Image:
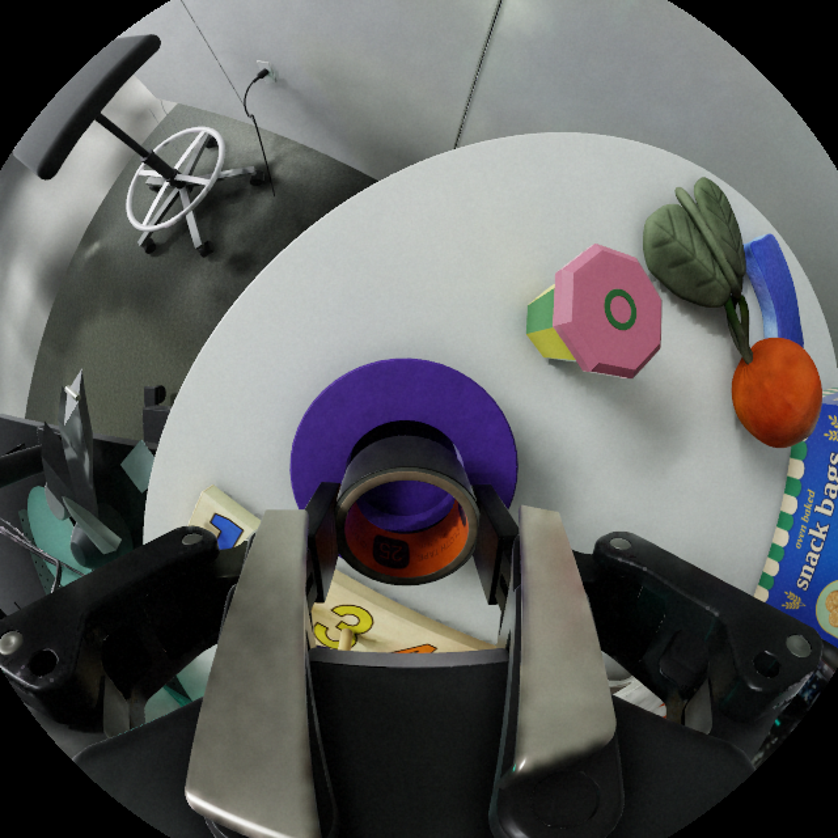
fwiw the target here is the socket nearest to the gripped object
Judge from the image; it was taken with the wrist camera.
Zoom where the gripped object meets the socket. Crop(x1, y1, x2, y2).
crop(280, 370, 520, 610)
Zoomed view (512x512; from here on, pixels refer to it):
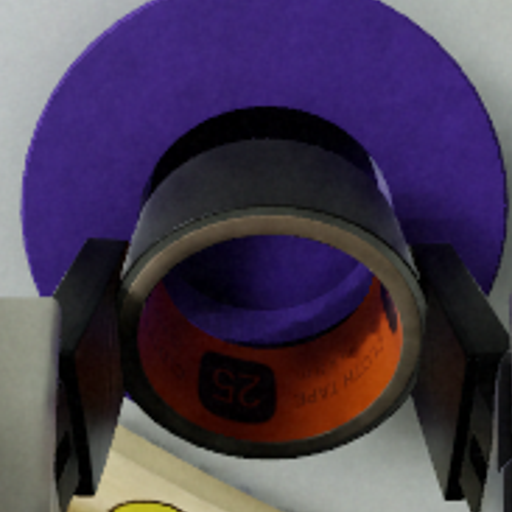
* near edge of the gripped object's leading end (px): (259, 134)
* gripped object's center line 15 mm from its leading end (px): (267, 309)
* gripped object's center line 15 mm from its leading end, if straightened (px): (269, 296)
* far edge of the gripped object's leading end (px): (274, 368)

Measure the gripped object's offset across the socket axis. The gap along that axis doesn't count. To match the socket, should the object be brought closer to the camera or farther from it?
Closer

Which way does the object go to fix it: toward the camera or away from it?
Toward the camera, 2.4 mm.
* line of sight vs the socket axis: 18°

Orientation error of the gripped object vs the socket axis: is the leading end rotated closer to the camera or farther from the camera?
closer

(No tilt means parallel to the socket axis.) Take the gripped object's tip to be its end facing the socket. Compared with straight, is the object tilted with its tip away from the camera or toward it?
It's tilted with its tip toward the camera.
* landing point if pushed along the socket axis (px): (266, 243)
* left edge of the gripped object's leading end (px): (134, 265)
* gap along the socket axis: 0.99 cm
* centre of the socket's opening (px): (265, 231)

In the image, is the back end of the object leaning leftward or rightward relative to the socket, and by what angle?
Leftward, 2°

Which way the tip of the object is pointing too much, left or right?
It points too much to the right.
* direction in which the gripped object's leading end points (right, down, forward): [-0.04, -0.29, 0.96]
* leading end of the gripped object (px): (267, 262)
